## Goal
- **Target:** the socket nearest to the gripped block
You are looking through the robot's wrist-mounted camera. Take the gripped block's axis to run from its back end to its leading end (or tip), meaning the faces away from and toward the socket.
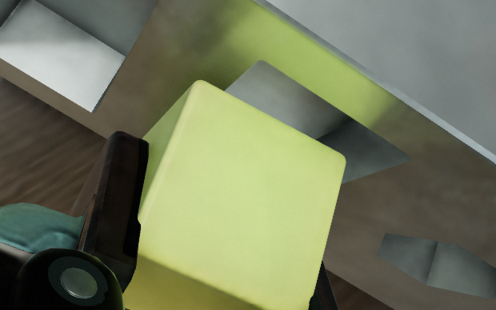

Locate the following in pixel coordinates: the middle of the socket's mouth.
(259, 154)
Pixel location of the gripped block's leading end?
(208, 163)
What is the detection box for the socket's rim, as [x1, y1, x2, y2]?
[157, 57, 414, 212]
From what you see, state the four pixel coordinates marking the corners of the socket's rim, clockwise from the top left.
(157, 151), (260, 57), (414, 159), (258, 212)
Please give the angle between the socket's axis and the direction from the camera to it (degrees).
66°
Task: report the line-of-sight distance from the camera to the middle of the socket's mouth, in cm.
11.9 cm
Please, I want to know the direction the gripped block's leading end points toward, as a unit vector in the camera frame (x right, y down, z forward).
[0.32, -0.84, 0.43]
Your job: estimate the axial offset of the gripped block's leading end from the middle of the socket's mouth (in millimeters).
5.3 mm
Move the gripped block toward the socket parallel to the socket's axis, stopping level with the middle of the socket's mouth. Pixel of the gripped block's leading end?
(218, 142)
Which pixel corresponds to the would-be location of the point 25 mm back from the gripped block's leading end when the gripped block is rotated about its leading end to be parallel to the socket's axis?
(153, 272)
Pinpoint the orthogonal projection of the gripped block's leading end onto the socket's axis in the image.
(249, 176)
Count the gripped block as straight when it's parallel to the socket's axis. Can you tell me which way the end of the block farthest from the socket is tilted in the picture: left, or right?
Right
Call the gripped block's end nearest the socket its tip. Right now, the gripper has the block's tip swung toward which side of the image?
Left
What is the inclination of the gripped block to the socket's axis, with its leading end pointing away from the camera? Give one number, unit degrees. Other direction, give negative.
+1
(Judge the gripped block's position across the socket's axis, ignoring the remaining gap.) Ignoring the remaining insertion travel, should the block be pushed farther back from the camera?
No.
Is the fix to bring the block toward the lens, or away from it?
Toward the lens, 3.5 mm.
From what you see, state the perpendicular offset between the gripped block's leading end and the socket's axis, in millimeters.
9.5 mm
